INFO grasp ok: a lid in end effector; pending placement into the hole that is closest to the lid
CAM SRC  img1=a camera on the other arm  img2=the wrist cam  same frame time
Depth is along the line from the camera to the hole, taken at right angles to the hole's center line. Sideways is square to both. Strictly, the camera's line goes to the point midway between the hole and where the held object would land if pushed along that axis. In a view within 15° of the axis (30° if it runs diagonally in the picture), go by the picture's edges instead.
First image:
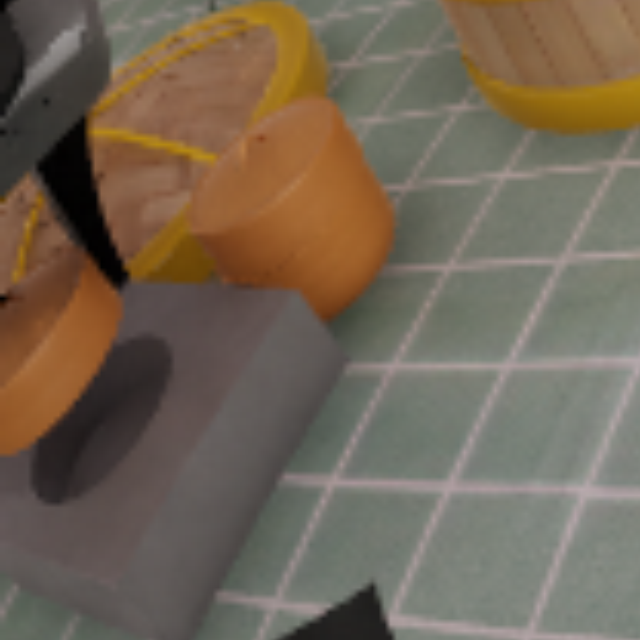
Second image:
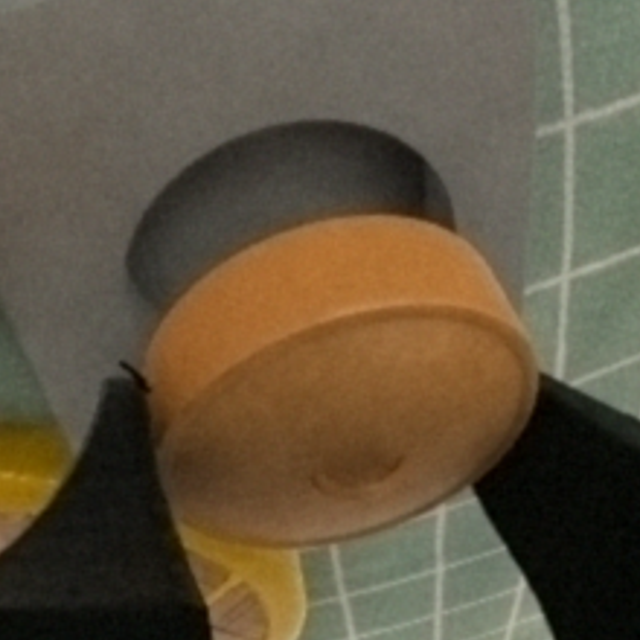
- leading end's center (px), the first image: (53, 370)
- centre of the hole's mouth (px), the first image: (99, 416)
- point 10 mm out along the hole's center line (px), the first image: (78, 392)
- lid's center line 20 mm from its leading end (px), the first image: (10, 319)
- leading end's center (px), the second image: (327, 364)
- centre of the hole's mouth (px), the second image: (295, 275)
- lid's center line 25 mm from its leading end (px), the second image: (365, 490)
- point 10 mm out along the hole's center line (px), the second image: (307, 312)
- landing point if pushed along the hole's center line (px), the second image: (302, 289)
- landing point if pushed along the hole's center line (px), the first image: (92, 417)
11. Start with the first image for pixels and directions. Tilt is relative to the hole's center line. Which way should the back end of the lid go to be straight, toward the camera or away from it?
Toward the camera, by 3°.
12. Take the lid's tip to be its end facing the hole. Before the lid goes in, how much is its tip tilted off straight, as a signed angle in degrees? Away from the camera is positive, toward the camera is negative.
-3°
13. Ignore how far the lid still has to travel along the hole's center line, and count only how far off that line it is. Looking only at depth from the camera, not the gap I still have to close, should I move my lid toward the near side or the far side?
Toward the near side.
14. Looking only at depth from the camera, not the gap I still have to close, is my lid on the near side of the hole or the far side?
It's on the far side.
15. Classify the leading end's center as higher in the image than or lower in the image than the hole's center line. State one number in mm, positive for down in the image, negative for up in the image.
+2
